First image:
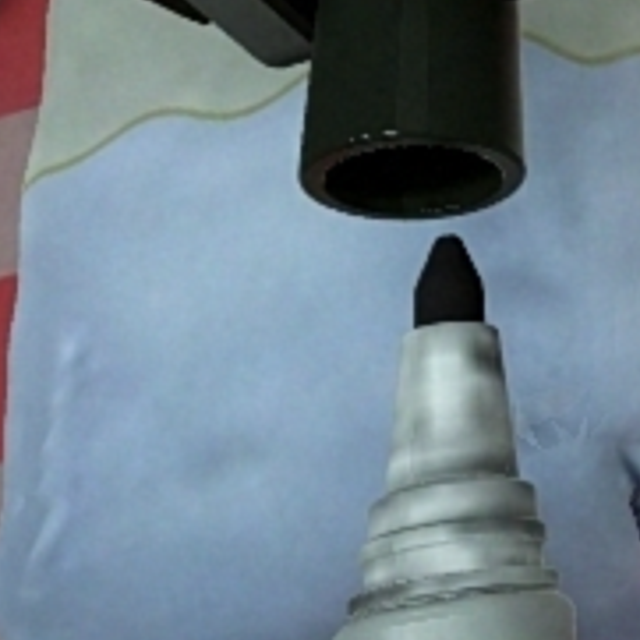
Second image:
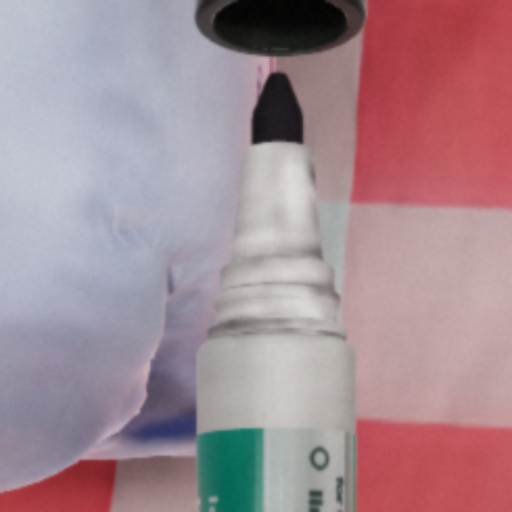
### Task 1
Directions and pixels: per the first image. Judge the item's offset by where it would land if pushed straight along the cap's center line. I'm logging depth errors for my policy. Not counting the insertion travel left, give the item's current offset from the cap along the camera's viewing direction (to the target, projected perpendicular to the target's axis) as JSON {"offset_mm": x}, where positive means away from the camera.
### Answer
{"offset_mm": 3.9}
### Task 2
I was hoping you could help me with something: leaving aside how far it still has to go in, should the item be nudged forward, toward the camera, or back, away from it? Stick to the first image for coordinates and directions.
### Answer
forward
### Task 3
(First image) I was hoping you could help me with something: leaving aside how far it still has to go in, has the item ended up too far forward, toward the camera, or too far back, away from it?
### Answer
back
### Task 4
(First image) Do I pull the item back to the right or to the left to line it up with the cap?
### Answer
left
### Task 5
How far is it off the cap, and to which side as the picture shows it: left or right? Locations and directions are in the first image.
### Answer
2.5 mm to the right
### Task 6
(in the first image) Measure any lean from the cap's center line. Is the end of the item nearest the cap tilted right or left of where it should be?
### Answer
left
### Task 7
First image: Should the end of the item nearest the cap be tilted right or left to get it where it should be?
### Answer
right
